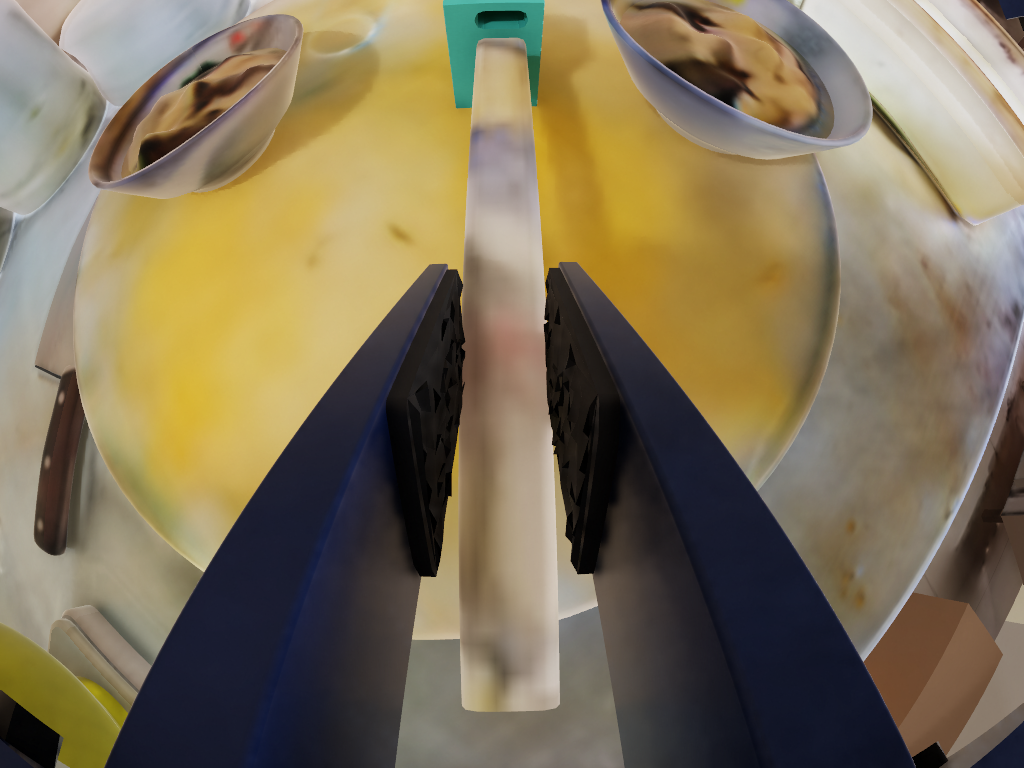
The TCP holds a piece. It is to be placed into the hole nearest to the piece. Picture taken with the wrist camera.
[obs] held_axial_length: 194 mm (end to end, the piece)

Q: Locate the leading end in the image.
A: (501, 45)

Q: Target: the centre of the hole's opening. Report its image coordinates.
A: (501, 19)

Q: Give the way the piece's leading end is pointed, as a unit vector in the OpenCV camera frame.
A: [-0.02, -0.94, 0.34]

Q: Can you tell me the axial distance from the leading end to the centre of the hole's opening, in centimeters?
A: 1.46 cm

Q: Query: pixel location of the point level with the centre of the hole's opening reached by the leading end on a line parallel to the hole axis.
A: (500, 25)

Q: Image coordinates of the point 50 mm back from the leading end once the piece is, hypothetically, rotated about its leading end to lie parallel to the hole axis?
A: (503, 138)

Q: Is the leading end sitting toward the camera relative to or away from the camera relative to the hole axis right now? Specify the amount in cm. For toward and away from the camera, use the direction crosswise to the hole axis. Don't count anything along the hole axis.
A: Away, 0.28 cm

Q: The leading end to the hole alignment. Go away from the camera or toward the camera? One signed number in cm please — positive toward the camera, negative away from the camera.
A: +0.28

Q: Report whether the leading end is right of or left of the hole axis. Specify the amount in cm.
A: Left, 0.03 cm

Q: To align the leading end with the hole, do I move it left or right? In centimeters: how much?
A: Right, 0.03 cm

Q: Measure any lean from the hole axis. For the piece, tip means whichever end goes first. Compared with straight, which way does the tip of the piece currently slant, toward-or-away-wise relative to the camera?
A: Away from the camera

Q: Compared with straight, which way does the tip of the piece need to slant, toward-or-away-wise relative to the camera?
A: Toward the camera

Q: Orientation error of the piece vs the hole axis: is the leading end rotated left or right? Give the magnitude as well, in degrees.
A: Right, 0.5°
